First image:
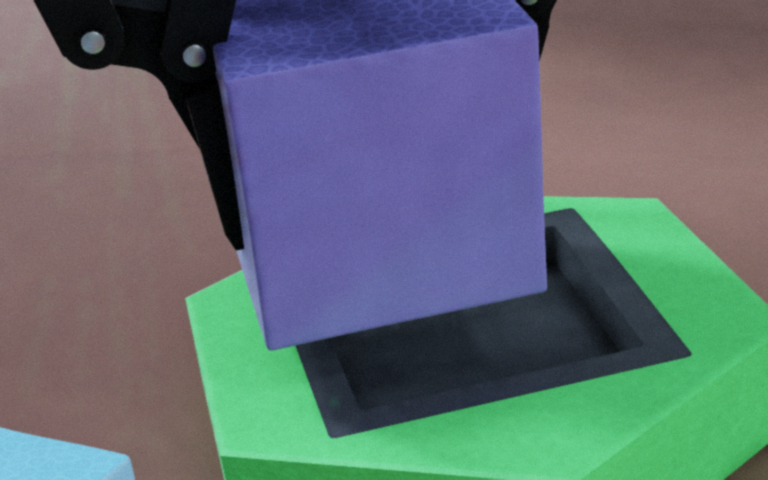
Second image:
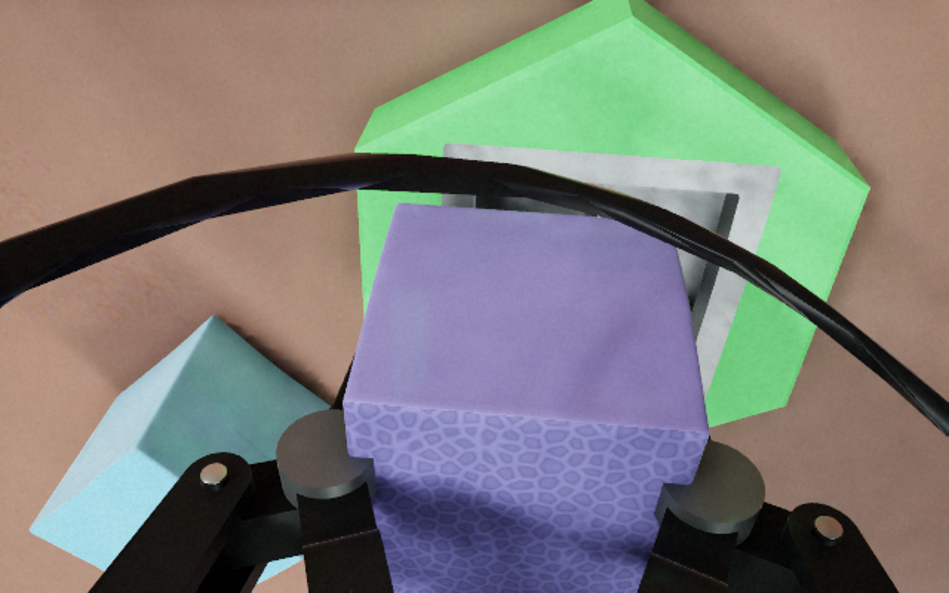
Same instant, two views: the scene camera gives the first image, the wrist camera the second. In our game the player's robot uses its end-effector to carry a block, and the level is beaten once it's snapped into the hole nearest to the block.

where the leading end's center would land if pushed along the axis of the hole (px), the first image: (388, 318)
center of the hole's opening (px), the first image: (466, 308)
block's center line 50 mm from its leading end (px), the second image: (514, 479)
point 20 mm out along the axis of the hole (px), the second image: (592, 337)
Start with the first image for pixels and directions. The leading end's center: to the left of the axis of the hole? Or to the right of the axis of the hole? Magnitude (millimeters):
left, 17.9 mm
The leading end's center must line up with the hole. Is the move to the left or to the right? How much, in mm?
right, 17.9 mm
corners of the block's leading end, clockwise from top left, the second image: (395, 200), (671, 220), (626, 406), (402, 388)
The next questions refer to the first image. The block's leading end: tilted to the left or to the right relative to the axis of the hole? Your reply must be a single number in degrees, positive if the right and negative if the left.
-1.1
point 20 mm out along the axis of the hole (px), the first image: (458, 230)
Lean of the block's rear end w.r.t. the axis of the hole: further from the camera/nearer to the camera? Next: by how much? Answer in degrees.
nearer, 3.7°
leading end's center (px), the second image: (522, 313)
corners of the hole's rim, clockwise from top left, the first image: (305, 278), (553, 225), (652, 344), (359, 411)
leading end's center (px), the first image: (379, 253)
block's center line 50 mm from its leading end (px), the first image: (355, 44)
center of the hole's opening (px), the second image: (589, 290)
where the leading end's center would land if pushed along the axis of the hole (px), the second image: (524, 275)
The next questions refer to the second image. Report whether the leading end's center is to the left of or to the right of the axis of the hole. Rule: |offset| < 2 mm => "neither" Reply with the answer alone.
left
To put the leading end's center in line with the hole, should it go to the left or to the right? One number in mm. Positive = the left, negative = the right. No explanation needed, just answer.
-17.2
